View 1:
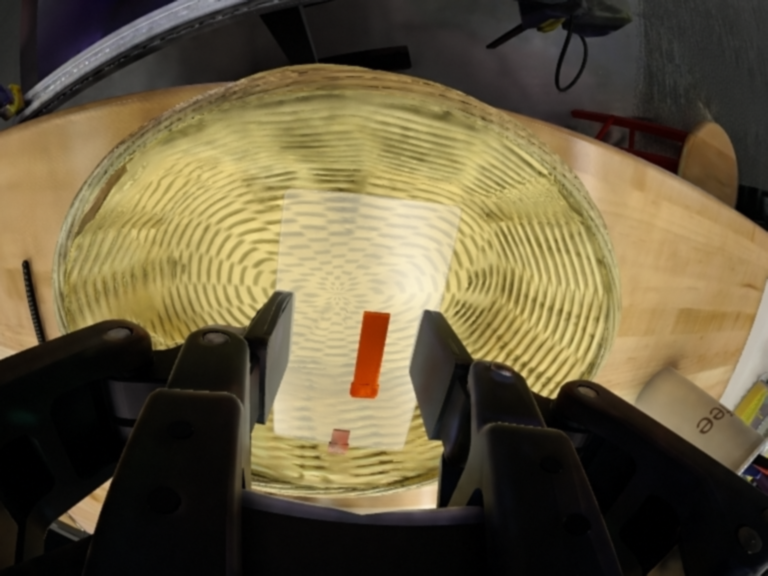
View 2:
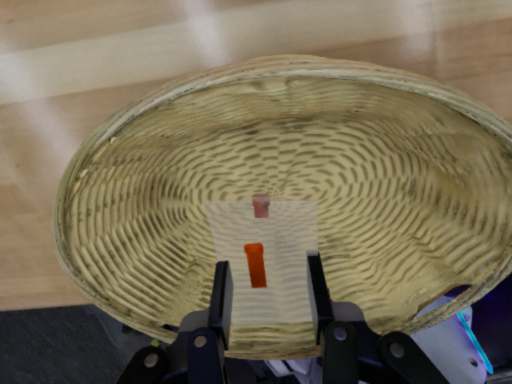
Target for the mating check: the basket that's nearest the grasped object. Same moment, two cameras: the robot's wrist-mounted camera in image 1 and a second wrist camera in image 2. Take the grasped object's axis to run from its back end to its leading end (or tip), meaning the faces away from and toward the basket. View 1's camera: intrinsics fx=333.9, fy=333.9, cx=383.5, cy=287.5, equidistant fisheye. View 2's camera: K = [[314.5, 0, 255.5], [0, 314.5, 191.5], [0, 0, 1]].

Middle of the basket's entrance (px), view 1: (334, 362)
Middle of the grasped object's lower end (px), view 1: (352, 341)
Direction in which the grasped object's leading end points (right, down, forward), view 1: [-0.11, -0.31, 0.94]
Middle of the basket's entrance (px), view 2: (276, 246)
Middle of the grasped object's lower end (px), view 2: (268, 269)
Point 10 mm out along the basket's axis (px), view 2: (276, 259)
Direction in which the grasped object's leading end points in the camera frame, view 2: [0.04, -0.56, 0.83]
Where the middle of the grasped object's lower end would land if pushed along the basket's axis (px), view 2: (268, 264)
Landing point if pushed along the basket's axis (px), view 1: (352, 334)
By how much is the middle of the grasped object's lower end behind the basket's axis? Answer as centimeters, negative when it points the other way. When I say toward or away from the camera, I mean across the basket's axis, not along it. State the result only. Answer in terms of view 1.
-1.1
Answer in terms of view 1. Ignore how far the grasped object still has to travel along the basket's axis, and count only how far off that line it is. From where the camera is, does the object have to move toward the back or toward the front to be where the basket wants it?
back
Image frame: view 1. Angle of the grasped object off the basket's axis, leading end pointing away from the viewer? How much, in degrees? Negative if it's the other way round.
5
